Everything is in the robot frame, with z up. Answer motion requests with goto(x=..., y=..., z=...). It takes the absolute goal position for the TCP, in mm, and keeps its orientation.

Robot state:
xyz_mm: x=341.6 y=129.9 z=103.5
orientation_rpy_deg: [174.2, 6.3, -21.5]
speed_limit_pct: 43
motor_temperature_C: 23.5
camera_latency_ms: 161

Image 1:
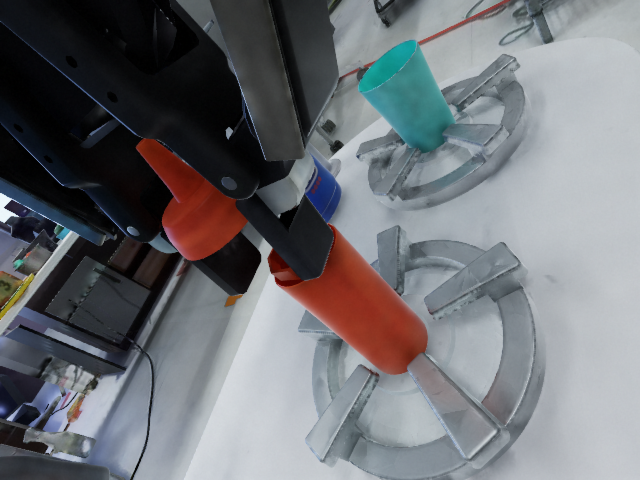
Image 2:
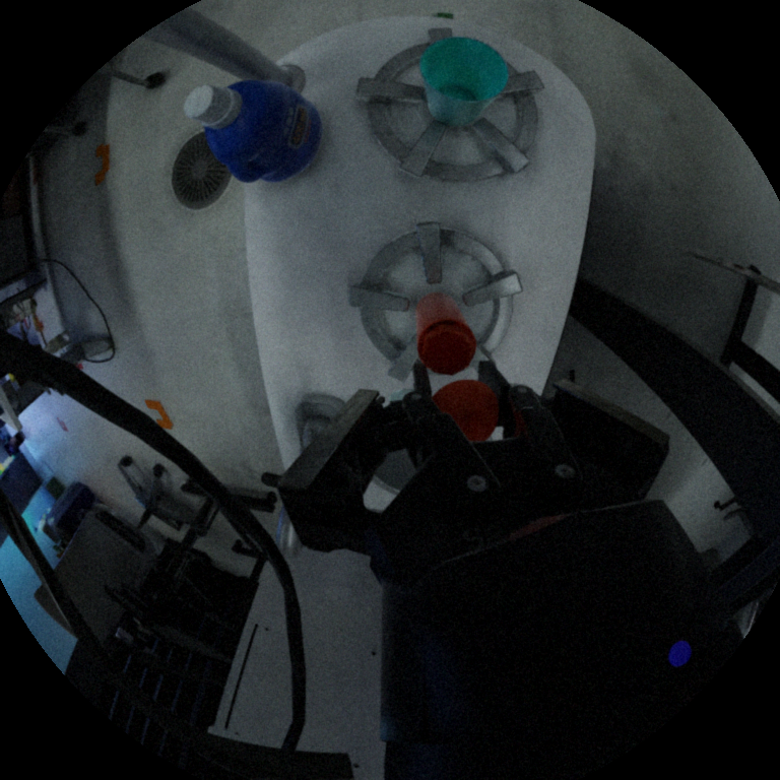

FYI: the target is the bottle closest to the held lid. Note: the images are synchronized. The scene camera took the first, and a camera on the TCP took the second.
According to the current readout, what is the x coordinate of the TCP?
341.6 mm

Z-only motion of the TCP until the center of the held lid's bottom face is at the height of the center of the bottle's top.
goto(x=341.6, y=129.9, z=70.2)

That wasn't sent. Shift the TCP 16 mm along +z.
goto(x=341.6, y=129.9, z=119.5)
